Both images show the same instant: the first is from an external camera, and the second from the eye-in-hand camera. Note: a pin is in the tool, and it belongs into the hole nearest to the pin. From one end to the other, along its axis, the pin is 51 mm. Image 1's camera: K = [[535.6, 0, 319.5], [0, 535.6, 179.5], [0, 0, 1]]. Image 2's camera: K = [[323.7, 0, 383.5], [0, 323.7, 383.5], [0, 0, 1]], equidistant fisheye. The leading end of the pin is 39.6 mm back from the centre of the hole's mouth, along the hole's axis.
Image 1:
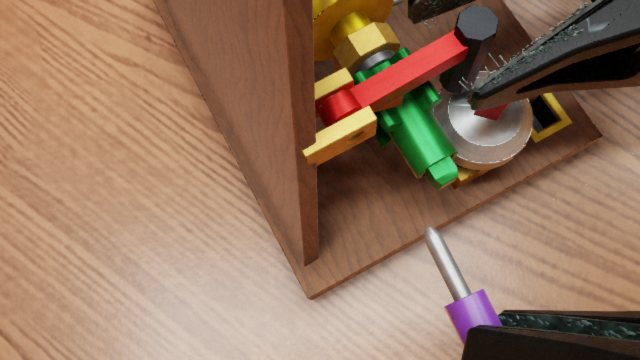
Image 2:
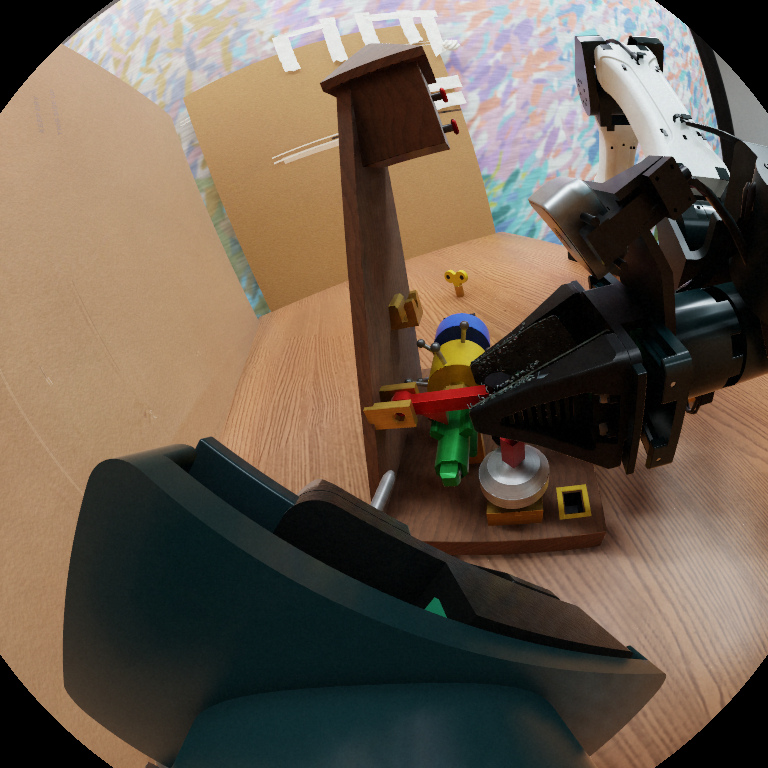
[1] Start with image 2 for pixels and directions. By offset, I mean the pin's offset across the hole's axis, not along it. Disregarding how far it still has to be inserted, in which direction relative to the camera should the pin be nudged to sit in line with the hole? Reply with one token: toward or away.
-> away
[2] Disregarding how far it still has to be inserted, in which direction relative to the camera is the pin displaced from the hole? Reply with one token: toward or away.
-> toward
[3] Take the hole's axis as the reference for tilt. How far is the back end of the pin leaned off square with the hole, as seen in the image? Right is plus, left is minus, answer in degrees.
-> -6°
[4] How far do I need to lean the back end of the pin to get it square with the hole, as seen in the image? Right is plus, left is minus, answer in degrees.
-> 6°
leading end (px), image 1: (427, 227)
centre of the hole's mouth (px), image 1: (357, 137)
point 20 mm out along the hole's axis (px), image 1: (386, 185)
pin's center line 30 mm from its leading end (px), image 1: (470, 312)
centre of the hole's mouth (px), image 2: (399, 418)
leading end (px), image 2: (391, 471)
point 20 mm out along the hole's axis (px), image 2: (392, 443)
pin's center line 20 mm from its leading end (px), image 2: (377, 505)
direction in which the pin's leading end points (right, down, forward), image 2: [0.33, -0.57, 0.75]
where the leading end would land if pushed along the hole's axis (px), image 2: (406, 416)
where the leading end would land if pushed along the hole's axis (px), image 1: (368, 130)
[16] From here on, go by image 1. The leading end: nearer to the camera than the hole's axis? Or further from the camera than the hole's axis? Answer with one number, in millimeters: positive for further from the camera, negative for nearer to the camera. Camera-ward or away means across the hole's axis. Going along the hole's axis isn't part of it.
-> -0.1
